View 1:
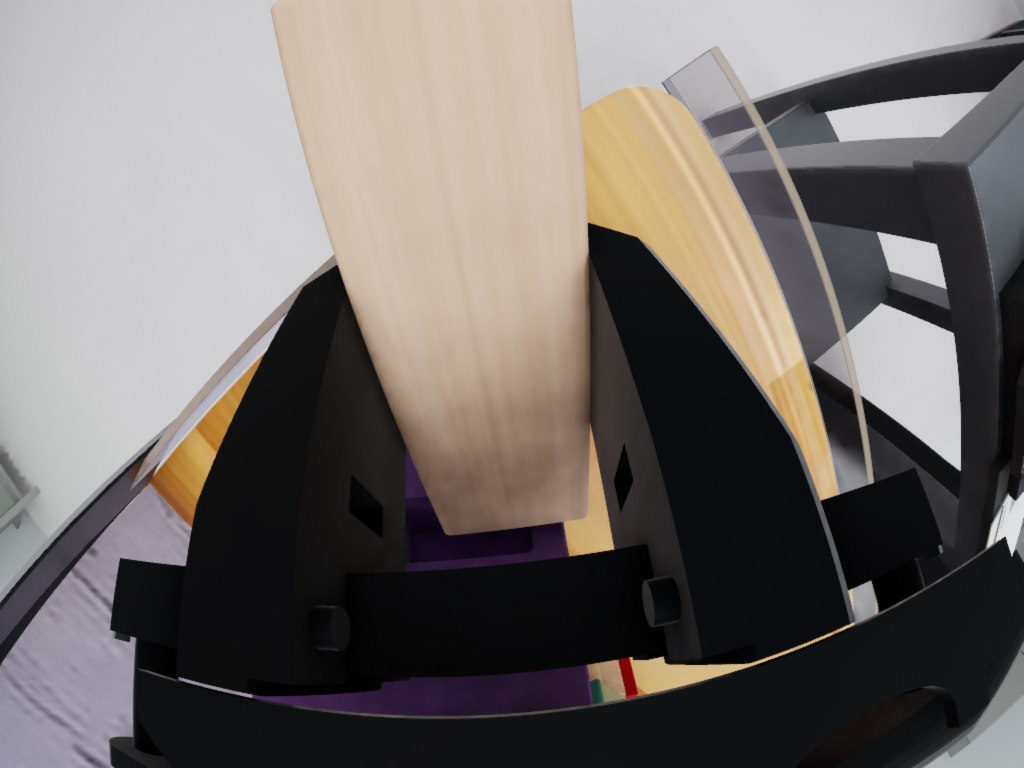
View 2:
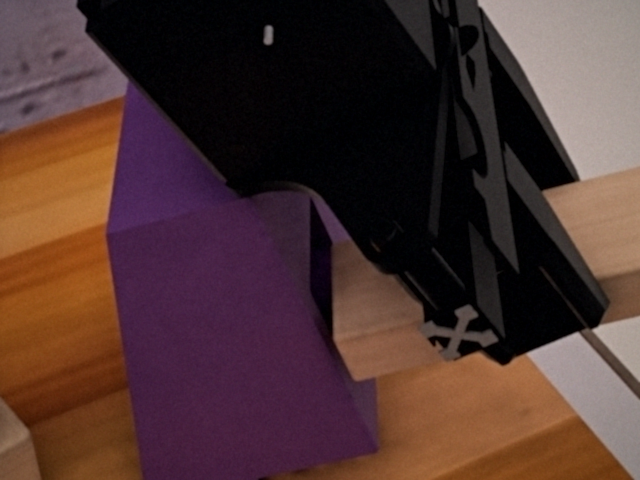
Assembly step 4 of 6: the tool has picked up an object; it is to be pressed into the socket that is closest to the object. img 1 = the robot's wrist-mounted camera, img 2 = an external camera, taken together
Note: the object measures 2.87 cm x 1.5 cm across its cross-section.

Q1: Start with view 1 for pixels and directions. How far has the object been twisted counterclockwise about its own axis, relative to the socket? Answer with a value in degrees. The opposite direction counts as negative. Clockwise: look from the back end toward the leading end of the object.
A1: 0
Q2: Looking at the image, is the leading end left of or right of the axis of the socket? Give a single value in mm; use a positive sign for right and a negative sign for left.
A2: 12.6
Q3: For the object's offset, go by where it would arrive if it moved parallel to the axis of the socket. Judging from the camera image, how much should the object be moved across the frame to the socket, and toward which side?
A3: 12.6 mm toward the left
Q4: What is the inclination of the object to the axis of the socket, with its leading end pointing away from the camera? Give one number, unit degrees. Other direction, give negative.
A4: 0
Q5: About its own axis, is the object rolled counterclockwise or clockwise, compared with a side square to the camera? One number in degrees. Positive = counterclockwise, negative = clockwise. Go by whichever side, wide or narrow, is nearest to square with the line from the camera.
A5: -5
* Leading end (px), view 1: (513, 499)
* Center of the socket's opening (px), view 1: (458, 524)
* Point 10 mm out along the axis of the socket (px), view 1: (447, 498)
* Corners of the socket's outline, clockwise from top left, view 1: (393, 499), (525, 485), (533, 551), (386, 563)
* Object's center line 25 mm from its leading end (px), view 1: (496, 414)
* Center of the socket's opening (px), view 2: (322, 266)
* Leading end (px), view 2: (341, 311)
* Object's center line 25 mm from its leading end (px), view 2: (453, 285)
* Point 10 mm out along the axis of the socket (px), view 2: (365, 256)
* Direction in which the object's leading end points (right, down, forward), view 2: [-0.95, 0.24, 0.22]
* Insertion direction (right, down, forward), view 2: [-0.95, 0.24, 0.23]
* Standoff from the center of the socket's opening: 3.4 mm
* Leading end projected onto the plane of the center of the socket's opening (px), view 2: (326, 315)
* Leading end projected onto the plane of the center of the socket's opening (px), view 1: (515, 508)
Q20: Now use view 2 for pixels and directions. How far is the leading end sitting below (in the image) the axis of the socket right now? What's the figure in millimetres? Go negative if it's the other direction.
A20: 10.6
